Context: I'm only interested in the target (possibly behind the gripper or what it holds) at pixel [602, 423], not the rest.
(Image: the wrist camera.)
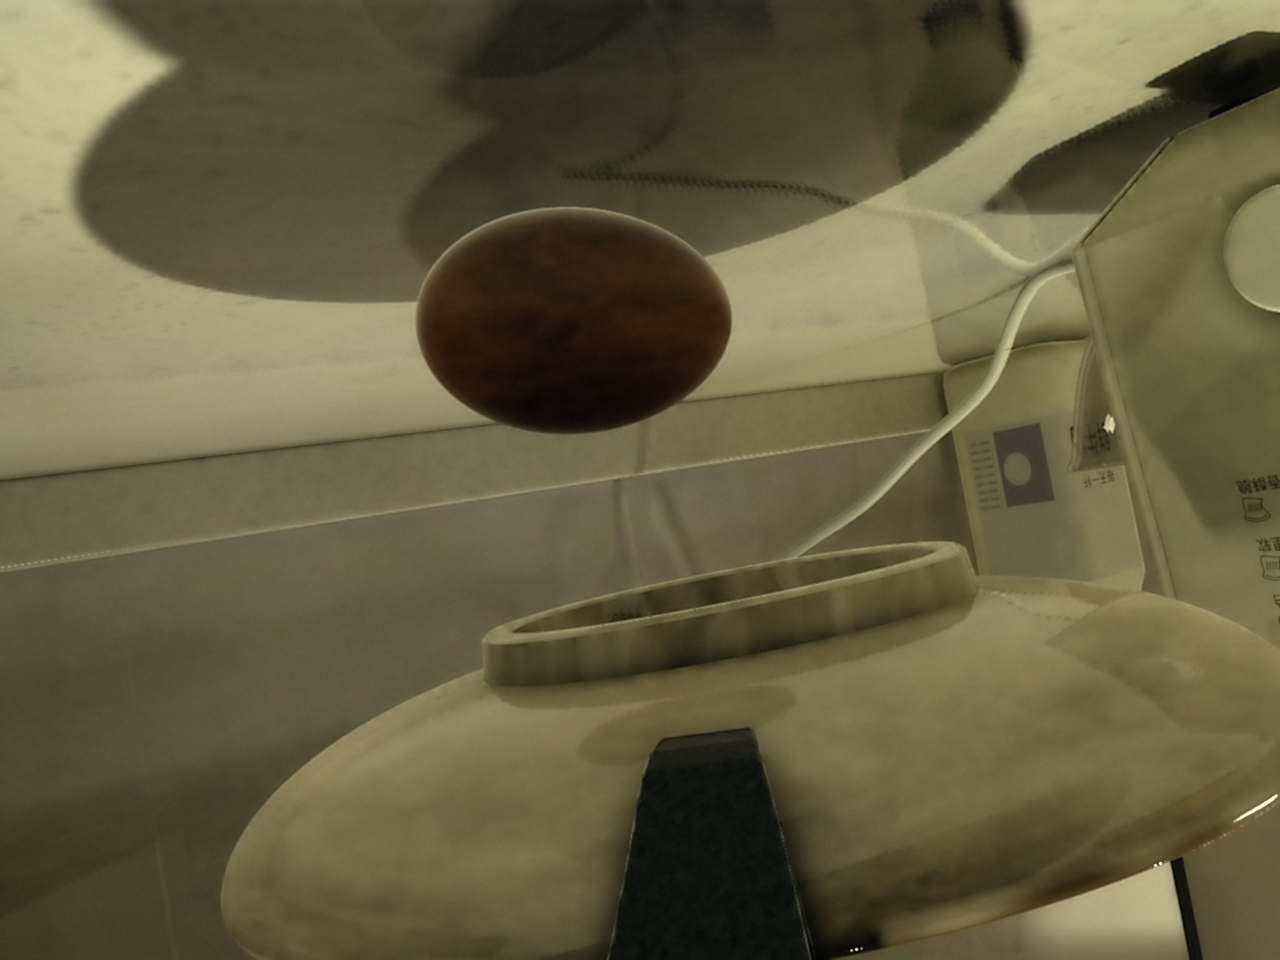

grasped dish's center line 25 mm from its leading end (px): (749, 720)
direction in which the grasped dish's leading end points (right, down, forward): [-0.19, -0.98, 0.04]
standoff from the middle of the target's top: 33 mm
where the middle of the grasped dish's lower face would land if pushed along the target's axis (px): (689, 403)

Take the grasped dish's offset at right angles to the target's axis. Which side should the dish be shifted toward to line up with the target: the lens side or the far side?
the far side

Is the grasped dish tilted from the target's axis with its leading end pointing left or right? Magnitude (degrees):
left, 1°

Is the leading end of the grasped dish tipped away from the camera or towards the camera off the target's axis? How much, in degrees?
0°
